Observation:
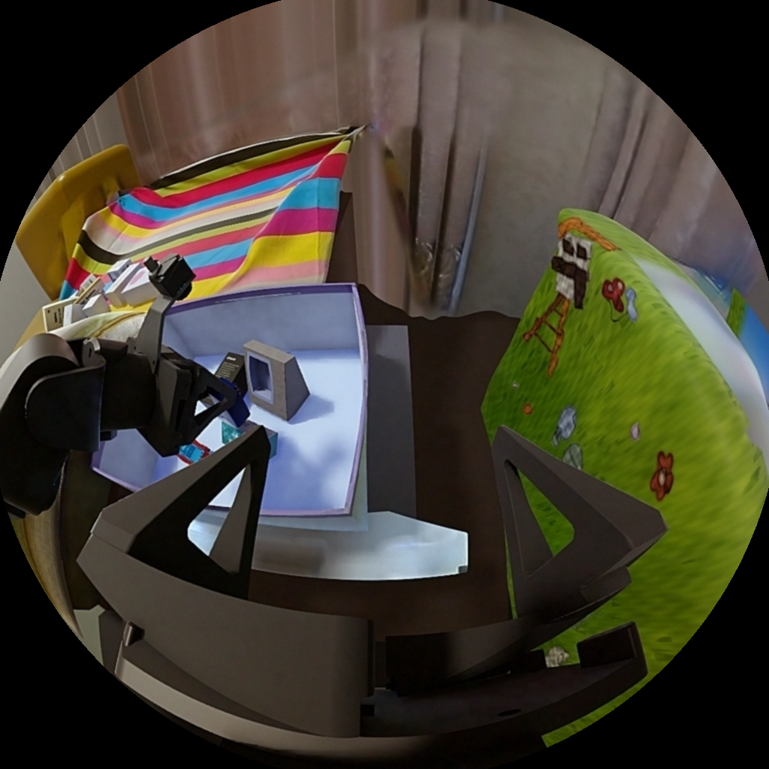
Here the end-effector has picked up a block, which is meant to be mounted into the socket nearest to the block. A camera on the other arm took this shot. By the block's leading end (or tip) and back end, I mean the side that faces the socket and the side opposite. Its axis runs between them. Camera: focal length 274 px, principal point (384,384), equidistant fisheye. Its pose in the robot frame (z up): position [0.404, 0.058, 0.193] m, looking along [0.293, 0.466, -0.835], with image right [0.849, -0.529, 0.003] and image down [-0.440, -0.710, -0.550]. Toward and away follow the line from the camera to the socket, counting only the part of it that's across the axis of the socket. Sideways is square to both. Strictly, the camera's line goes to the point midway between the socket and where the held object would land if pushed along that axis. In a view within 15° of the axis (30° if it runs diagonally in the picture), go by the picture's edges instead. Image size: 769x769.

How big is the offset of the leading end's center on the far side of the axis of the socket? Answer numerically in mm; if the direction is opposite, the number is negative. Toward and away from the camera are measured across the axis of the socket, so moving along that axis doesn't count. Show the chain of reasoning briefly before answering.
Leading end at (236,395), socket at (259,378)
Gap along the axis ≈ 41.9 mm
Pushed straight in, it lands at (261,377)
Its miss has a component of 1.6 px nearer to the camera
Scale that way ≈ 0.47 px/mm
Offset = 1.6 / 0.47 = 3.4 mm
Answer: -3.4
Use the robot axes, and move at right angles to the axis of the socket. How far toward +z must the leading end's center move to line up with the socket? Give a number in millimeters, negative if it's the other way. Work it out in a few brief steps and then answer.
Move toward the bottom of the picture ≈ 0.0 mm, along [0.15, -0.72, -0.67]
Move further from the camera ≈ 3.4 mm, along [-0.64, 0.44, -0.63]
z: 0.0 × -0.67 + 3.4 × -0.63 = -2.1 mm
Answer: -2.1
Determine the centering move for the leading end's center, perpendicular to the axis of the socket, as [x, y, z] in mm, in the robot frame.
[-2.2, 1.5, -2.1]
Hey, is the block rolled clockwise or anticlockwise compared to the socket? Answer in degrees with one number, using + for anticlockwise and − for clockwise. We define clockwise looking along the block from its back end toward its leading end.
2
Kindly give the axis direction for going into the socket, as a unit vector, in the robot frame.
[0.75, 0.53, -0.40]
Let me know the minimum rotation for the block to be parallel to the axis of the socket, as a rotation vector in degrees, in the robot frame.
[-8, 14, 4]
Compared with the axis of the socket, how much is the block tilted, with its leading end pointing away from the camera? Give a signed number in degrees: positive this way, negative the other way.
-14
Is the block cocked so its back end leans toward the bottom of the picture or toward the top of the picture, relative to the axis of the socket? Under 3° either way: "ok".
Down
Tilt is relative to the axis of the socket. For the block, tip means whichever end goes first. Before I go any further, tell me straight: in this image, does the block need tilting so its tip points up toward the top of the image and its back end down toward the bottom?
No
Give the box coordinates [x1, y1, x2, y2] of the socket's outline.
[247, 354, 272, 401]
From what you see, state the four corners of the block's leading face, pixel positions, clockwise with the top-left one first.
(220,375), (237,386), (252,414), (236,403)
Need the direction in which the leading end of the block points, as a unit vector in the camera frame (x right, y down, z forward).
[0.46, -0.66, 0.60]
